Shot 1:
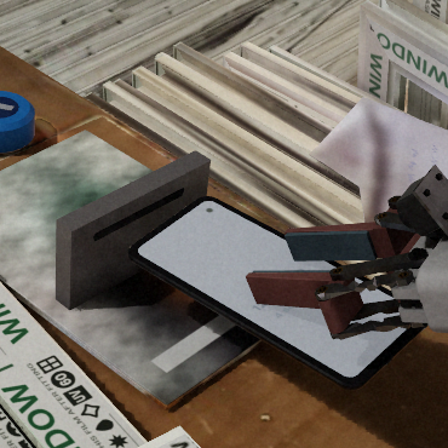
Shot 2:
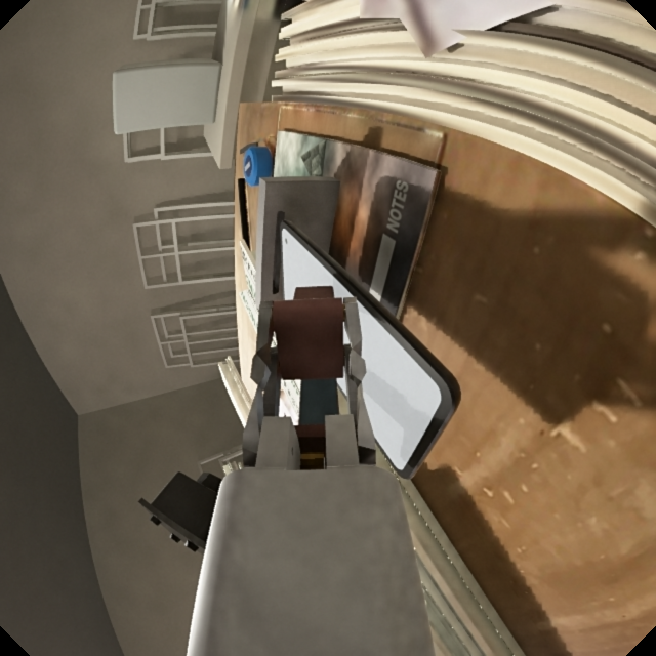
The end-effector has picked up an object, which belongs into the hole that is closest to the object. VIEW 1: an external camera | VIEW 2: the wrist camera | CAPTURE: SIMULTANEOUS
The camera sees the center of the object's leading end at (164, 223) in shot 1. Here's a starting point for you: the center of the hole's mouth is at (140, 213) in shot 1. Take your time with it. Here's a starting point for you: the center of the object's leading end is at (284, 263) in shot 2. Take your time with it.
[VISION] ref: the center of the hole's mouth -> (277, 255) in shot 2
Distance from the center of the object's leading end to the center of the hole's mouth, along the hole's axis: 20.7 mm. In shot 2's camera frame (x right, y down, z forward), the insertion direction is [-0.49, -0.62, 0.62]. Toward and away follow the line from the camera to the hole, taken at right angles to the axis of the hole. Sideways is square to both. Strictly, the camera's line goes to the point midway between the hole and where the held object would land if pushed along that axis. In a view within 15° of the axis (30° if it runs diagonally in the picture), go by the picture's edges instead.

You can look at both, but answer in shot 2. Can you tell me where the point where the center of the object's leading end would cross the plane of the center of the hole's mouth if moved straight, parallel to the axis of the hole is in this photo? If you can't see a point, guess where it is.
(275, 252)
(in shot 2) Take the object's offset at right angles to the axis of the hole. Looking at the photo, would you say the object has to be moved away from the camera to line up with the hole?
Yes
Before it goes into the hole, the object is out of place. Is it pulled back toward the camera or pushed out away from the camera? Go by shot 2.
Pulled back
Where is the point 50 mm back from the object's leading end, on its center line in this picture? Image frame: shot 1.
(221, 256)
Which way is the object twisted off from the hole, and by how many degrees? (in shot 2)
Counterclockwise, 5°
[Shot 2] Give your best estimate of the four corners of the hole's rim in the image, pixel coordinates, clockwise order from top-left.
(277, 211), (285, 210), (278, 293), (272, 294)
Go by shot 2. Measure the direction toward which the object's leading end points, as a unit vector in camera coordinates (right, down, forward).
[-0.45, -0.59, 0.67]
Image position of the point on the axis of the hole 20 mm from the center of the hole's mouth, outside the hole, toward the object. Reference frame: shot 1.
(160, 227)
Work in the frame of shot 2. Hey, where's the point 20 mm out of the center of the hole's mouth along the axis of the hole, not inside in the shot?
(286, 266)
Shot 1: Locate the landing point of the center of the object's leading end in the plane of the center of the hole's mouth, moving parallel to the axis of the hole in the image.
(143, 209)
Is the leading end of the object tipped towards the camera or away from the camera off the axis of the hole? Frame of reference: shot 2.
Away
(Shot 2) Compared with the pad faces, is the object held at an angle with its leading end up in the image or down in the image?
Up
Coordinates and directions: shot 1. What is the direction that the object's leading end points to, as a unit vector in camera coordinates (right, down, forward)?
[-0.72, -0.45, 0.53]
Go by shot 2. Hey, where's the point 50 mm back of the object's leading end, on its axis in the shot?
(308, 294)
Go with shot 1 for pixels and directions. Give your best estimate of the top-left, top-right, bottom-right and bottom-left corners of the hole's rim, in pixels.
(93, 234), (184, 186), (183, 195), (93, 242)
